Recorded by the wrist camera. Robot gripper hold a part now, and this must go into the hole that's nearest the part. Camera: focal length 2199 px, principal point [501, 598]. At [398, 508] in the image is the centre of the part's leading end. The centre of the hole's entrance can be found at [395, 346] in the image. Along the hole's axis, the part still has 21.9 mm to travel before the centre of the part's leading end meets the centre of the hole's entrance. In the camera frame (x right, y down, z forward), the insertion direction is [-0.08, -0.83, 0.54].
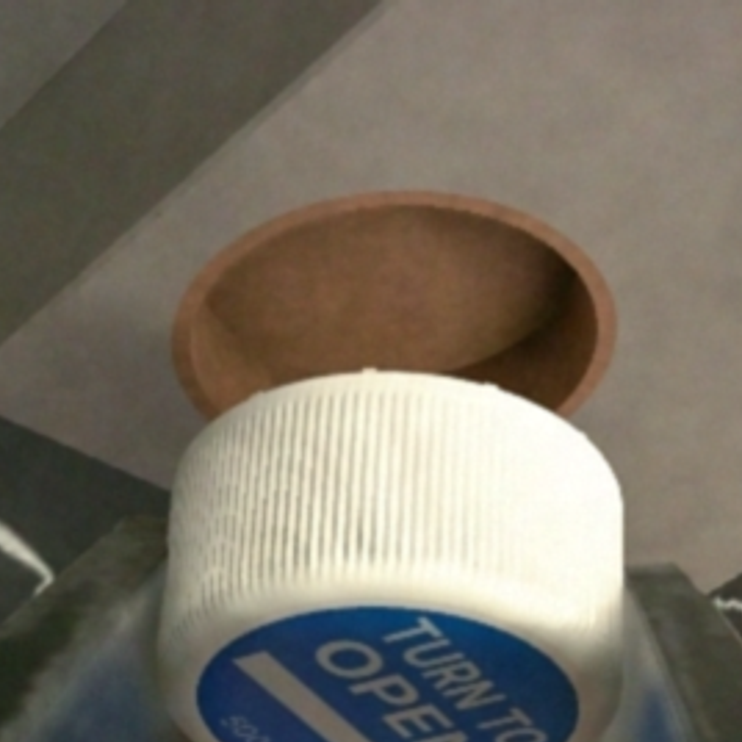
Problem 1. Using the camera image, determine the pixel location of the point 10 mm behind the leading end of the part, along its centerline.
[391, 633]
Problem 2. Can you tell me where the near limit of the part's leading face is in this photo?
[387, 367]
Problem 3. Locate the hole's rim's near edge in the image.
[385, 205]
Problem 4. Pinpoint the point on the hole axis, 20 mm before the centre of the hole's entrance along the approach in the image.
[411, 561]
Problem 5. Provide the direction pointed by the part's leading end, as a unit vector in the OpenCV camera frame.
[0.02, -0.84, 0.54]
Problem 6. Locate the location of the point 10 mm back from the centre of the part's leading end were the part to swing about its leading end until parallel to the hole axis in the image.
[407, 632]
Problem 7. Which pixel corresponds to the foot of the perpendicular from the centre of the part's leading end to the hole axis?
[413, 583]
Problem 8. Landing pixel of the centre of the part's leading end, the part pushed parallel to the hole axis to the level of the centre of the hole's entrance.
[380, 265]
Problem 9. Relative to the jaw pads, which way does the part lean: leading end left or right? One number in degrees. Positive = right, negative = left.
-1
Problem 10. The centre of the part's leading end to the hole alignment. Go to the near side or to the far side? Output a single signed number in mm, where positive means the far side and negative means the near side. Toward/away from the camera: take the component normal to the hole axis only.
9.4
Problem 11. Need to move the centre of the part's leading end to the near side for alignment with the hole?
no
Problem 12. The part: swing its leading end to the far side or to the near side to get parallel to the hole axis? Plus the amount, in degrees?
0 deg
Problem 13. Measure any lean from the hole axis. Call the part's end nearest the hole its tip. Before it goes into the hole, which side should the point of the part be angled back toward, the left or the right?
It should be angled back toward the left.
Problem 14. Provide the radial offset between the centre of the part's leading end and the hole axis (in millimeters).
9.4 mm
